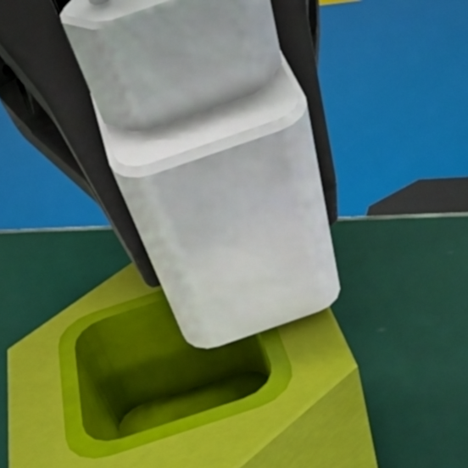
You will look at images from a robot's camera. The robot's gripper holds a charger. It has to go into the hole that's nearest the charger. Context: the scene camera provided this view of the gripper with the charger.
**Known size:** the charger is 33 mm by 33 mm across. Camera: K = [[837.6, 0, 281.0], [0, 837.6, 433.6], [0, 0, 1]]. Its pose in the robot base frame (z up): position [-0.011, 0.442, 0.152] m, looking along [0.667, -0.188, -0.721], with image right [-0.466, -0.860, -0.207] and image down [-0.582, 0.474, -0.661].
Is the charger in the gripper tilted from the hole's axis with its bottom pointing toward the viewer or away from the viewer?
Away
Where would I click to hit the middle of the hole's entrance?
(168, 355)
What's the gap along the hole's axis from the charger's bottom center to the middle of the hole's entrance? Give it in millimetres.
4.1 mm
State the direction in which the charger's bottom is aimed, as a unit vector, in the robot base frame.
[0.14, -0.05, -0.99]
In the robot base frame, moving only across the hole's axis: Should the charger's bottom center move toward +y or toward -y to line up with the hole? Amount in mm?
22.9 mm +y
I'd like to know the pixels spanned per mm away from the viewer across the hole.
3.1
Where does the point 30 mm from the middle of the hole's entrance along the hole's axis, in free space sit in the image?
(116, 231)
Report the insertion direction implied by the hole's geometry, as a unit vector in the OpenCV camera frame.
[0.21, 0.66, 0.72]
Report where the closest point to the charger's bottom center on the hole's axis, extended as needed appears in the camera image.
(161, 340)
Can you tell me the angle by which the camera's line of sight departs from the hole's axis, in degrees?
51
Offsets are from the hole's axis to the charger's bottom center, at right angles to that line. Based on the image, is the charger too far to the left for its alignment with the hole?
No
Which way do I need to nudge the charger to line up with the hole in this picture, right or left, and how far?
Left, 21.0 mm
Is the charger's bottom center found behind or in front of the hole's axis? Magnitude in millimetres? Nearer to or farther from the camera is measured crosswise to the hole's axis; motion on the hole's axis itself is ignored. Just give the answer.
11.0 mm behind
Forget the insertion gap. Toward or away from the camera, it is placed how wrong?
Too far away from the camera
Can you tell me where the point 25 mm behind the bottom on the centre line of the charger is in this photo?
(219, 180)
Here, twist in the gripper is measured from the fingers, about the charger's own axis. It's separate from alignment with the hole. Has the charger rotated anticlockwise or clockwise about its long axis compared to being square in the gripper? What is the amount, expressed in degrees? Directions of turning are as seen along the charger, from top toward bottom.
1° clockwise
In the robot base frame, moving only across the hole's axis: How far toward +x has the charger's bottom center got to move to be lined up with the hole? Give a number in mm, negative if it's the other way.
-6.0
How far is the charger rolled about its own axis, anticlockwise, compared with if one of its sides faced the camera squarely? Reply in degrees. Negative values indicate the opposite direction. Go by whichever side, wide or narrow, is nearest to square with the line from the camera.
3
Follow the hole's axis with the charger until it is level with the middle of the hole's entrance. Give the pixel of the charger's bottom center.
(253, 291)
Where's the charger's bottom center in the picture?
(248, 275)
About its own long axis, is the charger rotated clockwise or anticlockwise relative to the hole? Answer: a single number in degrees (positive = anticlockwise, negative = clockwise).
1
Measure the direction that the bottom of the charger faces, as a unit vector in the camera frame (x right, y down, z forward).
[0.18, 0.55, 0.82]
